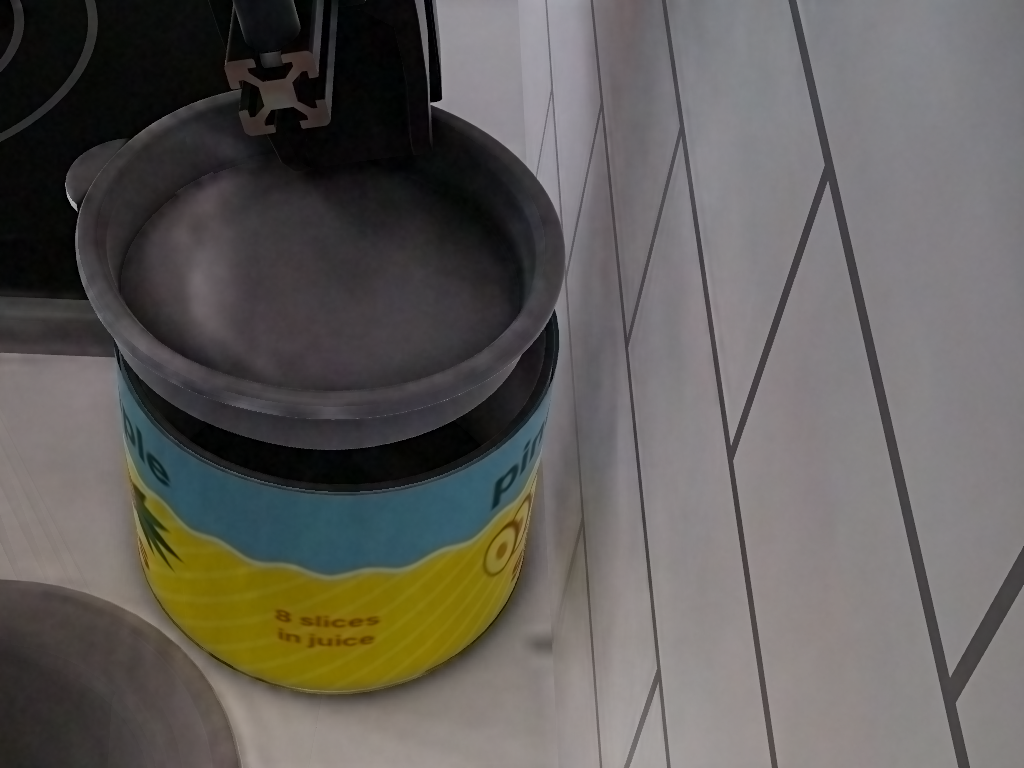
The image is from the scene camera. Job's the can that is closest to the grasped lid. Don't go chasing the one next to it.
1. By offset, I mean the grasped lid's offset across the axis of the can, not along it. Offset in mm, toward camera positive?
2.9 mm
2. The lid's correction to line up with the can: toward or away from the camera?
Away
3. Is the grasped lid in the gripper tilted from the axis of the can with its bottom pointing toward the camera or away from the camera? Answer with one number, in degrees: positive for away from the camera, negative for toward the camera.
-2
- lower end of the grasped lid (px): (322, 294)
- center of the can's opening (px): (339, 323)
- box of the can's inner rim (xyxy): [126, 182, 544, 484]
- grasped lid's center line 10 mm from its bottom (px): (324, 241)
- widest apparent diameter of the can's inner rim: 418 px
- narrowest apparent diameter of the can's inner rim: 299 px
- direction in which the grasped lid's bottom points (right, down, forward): [-0.10, 0.68, 0.73]
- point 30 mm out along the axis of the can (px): (343, 169)
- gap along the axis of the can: 9.1 mm
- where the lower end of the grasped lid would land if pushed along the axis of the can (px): (321, 337)
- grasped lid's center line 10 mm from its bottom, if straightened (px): (323, 242)
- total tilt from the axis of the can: 2 degrees
